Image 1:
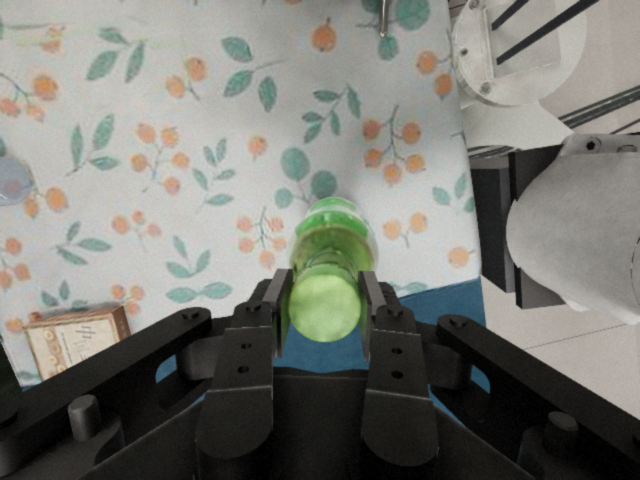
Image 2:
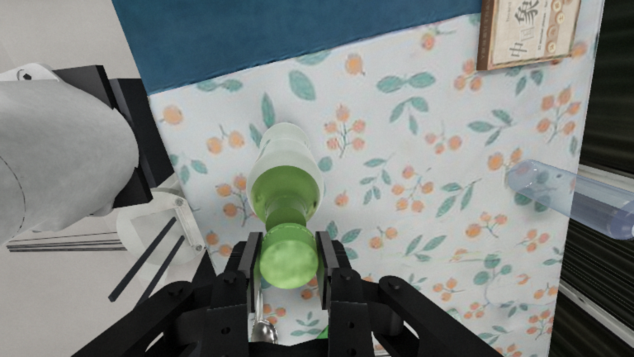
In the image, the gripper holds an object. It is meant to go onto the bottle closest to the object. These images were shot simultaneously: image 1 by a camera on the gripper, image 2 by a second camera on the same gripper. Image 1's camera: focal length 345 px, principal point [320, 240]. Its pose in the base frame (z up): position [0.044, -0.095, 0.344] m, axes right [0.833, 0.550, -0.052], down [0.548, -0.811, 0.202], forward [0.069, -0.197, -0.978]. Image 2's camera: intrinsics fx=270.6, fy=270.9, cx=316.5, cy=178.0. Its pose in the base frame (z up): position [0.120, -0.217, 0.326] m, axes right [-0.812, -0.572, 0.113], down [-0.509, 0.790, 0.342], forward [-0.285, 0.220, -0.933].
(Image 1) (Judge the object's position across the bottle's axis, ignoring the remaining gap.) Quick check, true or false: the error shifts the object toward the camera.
True

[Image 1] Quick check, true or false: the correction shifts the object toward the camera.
False
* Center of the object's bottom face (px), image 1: [325, 294]
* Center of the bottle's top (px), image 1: [329, 285]
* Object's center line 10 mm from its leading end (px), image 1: [324, 302]
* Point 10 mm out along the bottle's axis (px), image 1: [329, 292]
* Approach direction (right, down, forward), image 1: [0.05, -0.20, 0.98]
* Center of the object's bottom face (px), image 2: [289, 246]
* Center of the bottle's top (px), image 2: [286, 225]
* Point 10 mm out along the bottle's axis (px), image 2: [286, 234]
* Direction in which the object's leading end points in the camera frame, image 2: [-0.10, -0.34, 0.93]
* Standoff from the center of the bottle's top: 19.4 mm
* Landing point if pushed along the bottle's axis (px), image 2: [288, 228]
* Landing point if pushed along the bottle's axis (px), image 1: [326, 280]

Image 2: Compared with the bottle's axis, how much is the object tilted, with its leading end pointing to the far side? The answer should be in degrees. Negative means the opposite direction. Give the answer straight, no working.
0
